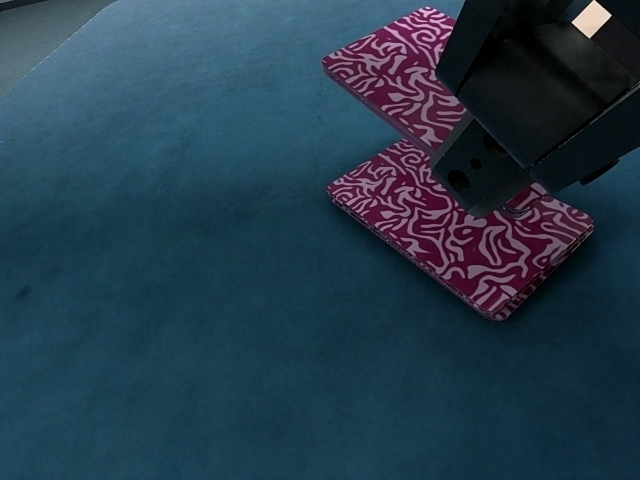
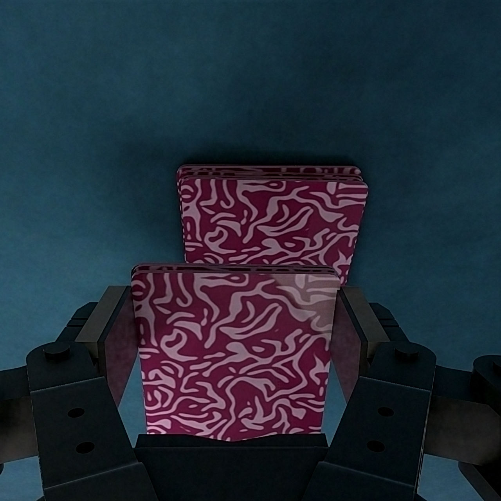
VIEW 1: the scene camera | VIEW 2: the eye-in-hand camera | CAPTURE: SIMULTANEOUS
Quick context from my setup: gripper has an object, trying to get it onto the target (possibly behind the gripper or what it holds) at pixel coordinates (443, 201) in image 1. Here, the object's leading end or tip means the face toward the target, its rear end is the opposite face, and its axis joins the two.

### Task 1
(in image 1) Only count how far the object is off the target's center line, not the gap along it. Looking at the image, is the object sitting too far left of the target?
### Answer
No
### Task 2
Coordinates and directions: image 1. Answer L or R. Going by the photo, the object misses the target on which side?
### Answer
R
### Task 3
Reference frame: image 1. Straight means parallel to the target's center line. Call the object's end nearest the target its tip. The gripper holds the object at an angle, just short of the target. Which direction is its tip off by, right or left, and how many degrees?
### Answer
Left, 11 degrees
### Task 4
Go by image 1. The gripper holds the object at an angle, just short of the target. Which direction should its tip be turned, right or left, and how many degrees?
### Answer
Right, 11 degrees
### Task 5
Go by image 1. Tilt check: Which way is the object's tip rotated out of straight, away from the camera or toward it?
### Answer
The tip is rotated 8° away from the camera.
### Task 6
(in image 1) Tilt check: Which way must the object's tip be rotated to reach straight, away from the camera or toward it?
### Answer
The tip must be rotated 8° toward the camera.
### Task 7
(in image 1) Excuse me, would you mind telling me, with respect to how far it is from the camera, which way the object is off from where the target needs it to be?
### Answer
Too far from the camera
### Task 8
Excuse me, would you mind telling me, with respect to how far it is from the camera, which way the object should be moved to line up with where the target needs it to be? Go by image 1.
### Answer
Nearer the camera
